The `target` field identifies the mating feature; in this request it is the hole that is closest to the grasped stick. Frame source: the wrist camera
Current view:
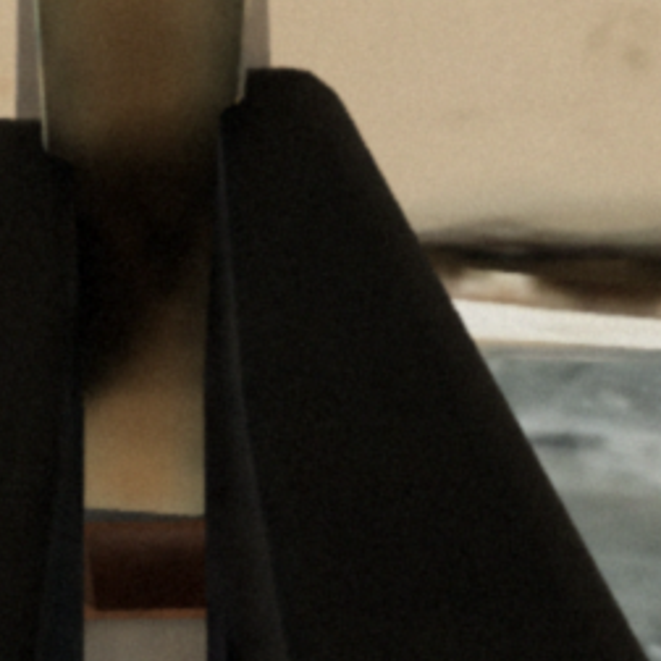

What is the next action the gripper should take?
Swing the grasped stick's rear end 7° towards the camera, pivoting on its leading end. Roll it 5° counterclockwise, as seen from its rear end. Then guide it straight in.

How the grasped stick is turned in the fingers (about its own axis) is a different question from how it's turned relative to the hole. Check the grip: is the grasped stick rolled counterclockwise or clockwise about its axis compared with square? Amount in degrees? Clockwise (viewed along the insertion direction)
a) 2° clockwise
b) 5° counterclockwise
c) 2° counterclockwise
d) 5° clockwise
d

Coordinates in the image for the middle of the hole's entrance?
[152, 569]

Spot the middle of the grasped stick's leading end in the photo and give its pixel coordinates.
[141, 482]

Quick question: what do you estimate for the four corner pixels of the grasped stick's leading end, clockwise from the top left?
[73, 443], [216, 453], [211, 522], [66, 512]

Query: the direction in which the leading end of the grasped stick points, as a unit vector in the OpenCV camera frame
[-0.03, 0.49, 0.87]

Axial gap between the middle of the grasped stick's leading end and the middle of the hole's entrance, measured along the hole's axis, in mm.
12 mm

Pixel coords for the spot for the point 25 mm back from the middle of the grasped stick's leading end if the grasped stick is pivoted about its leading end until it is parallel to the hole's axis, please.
[128, 210]

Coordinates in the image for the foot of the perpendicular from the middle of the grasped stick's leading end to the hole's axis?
[149, 487]

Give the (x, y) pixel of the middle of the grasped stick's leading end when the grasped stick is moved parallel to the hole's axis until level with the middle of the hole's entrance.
[145, 564]
